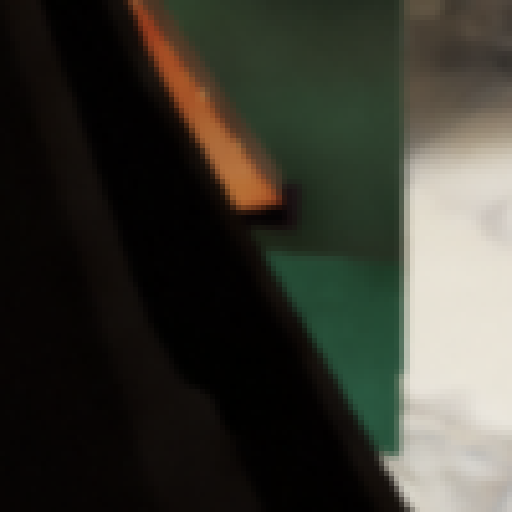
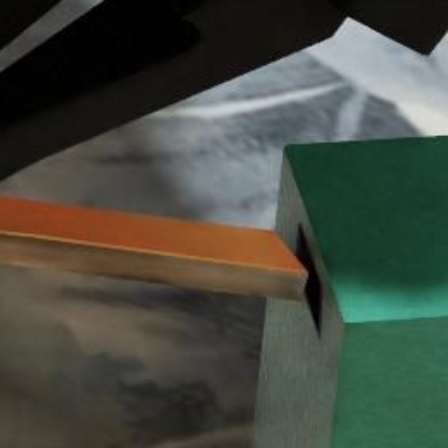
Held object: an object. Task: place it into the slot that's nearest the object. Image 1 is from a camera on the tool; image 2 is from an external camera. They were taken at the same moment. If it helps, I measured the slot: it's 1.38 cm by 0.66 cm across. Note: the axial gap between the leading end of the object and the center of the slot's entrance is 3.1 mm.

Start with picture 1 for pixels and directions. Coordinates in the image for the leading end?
x=235, y=194

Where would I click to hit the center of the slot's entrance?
x=226, y=202

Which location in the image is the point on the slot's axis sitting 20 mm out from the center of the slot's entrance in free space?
x=223, y=66

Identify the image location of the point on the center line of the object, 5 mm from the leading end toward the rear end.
x=220, y=176

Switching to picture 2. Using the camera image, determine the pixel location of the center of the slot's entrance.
x=309, y=280

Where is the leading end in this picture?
x=287, y=265

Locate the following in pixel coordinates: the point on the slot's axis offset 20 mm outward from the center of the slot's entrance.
x=165, y=290

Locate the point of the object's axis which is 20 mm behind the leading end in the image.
x=172, y=251

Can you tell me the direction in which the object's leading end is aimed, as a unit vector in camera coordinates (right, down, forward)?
[0.76, 0.11, 0.64]

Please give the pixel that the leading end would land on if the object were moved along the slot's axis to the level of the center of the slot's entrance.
x=309, y=263

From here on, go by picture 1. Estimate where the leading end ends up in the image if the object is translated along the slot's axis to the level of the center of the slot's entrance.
x=235, y=214

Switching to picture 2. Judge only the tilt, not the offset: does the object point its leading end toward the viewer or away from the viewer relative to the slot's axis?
Away

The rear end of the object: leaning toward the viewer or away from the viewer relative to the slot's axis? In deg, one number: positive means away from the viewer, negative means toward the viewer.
-28

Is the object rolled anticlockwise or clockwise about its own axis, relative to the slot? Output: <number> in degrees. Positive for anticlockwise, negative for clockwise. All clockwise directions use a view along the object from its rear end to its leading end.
3

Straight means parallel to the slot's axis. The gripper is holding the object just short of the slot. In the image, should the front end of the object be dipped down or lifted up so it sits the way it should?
up

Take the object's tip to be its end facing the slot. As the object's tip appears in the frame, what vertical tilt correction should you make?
Tip tilted up

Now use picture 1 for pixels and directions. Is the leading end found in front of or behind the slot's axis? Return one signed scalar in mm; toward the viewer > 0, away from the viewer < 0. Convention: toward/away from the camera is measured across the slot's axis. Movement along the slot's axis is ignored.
2.1

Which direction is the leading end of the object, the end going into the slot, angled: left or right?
right

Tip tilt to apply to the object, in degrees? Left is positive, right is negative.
+18°
